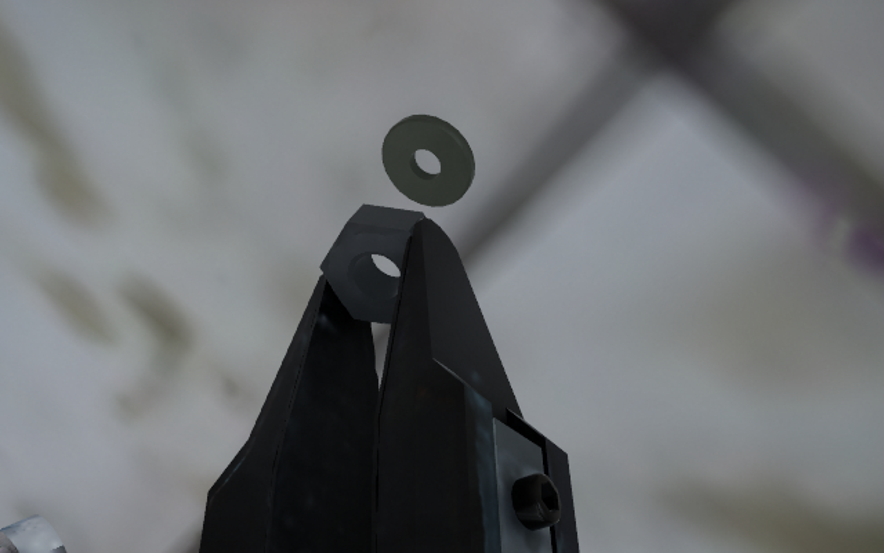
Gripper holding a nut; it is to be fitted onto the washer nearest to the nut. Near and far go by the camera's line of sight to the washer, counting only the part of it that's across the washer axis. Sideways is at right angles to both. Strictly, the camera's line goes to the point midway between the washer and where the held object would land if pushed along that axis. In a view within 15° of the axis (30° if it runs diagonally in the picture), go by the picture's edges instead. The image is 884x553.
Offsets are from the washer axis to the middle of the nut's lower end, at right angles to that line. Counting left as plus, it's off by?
-5.2 mm
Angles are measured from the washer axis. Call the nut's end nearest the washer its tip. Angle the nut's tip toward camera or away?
toward
